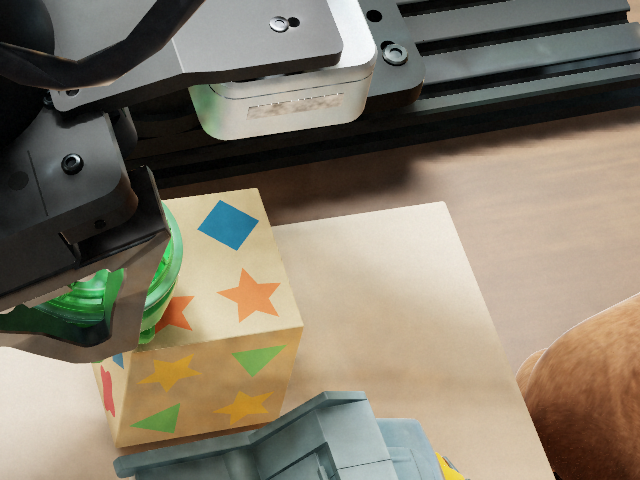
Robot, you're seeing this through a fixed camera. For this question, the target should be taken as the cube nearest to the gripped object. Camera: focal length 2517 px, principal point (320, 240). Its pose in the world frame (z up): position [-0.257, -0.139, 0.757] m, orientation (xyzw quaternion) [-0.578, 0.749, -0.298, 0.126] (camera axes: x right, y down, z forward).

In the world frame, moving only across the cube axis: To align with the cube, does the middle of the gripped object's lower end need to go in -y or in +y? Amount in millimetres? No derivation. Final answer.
-y, 33 mm

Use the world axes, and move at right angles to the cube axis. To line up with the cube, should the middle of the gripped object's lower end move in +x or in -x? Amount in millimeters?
+x, 2 mm

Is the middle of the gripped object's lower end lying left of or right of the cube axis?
left

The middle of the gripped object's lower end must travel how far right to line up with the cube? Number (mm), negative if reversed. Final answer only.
30

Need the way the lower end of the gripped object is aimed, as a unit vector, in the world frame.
[-0.02, -0.01, -1.00]

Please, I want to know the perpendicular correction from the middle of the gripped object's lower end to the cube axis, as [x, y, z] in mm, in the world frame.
[1.9, -33.4, 0.0]

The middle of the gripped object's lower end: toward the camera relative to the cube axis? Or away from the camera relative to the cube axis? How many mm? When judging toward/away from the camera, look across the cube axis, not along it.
toward, 15 mm

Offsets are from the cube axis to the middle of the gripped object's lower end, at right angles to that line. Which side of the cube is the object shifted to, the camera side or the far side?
The camera side, 15 mm.

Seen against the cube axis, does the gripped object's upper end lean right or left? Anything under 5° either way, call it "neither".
neither

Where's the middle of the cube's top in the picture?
(197, 266)

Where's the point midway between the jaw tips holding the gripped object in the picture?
(88, 274)

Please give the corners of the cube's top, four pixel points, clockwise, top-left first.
(89, 208), (258, 184), (306, 325), (132, 352)

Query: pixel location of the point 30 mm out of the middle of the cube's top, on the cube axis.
(210, 201)

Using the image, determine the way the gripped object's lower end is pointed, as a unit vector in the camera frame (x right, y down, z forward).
[-0.14, 0.61, 0.78]

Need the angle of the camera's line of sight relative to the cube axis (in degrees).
36.5°

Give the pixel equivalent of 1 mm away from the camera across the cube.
2.9

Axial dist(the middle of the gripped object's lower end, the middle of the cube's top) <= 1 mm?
yes

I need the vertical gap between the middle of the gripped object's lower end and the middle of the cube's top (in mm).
0 mm

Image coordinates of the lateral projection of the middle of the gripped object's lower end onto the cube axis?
(197, 265)

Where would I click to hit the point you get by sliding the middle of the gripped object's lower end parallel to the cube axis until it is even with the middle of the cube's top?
(82, 291)
